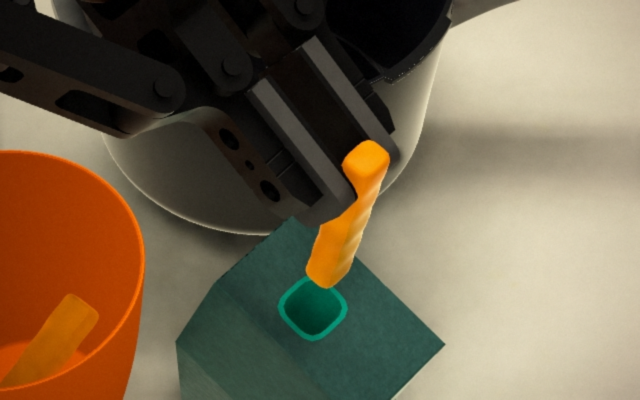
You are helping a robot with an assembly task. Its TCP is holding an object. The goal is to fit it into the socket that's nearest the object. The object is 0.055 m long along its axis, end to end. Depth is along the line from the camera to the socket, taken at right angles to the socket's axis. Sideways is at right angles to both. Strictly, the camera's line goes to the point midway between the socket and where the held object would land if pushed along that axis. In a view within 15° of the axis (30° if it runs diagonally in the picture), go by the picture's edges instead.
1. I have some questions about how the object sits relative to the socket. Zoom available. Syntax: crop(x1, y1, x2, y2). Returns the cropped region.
crop(210, 160, 430, 380)
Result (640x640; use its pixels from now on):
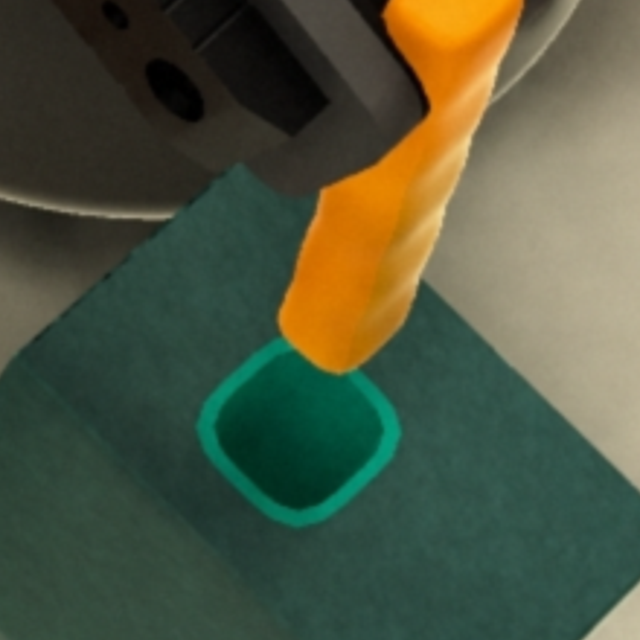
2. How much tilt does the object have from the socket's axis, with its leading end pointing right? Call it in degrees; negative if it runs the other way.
9
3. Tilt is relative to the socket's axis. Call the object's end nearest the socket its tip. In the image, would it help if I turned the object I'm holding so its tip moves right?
No
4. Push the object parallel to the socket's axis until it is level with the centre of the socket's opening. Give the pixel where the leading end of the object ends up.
(268, 417)
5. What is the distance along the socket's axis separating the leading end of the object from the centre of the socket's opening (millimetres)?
20
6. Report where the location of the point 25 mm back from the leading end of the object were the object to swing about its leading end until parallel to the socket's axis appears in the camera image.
(435, 197)
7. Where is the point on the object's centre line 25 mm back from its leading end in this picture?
(390, 180)
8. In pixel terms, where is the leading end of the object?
(339, 324)
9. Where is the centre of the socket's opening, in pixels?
(299, 429)
